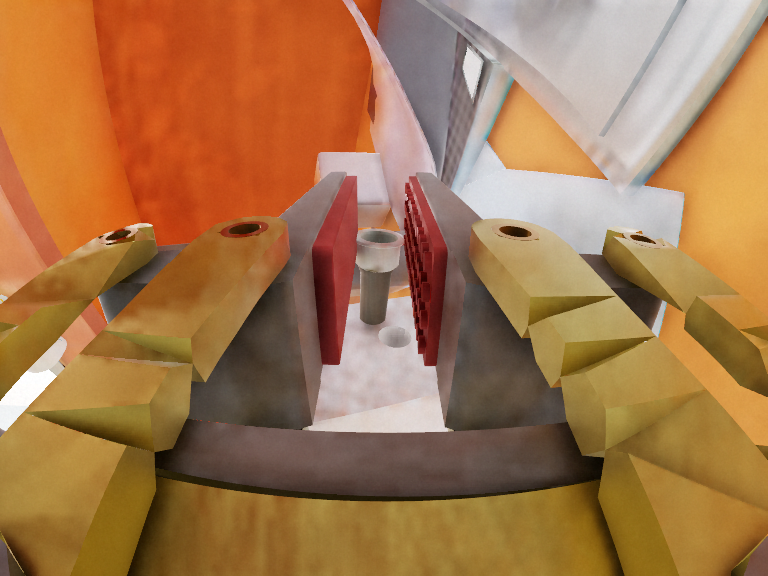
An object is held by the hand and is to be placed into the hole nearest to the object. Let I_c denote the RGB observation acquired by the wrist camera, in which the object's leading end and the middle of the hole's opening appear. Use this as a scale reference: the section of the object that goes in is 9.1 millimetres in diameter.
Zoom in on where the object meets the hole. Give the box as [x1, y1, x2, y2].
[300, 200, 480, 380]
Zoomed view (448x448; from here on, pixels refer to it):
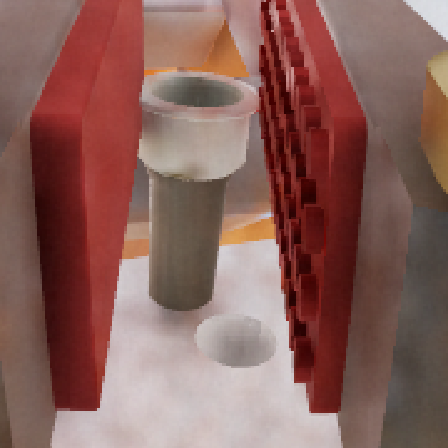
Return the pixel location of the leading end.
(179, 296)
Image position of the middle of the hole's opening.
(236, 339)
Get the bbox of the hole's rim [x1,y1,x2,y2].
[195, 313, 277, 367]
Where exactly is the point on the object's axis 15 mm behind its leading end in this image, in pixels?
(188, 189)
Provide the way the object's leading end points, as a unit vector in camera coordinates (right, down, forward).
[-0.08, 0.89, 0.45]
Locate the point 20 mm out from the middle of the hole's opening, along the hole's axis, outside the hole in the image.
(258, 202)
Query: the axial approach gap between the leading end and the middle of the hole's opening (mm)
1.1
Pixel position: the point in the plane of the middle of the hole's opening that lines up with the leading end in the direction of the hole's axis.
(179, 302)
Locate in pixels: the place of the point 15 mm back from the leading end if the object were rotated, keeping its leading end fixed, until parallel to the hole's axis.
(191, 196)
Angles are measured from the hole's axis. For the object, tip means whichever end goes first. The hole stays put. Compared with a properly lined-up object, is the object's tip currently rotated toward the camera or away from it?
The tip is rotated 7° toward the camera.
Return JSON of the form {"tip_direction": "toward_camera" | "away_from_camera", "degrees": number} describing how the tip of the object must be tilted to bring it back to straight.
{"tip_direction": "away_from_camera", "degrees": 7}
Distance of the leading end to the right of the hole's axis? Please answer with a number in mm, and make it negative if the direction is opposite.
-7.7
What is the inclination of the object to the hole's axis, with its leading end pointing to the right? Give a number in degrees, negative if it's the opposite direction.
2
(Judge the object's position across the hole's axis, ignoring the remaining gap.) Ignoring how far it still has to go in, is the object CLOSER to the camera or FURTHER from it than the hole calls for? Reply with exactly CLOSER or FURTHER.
FURTHER
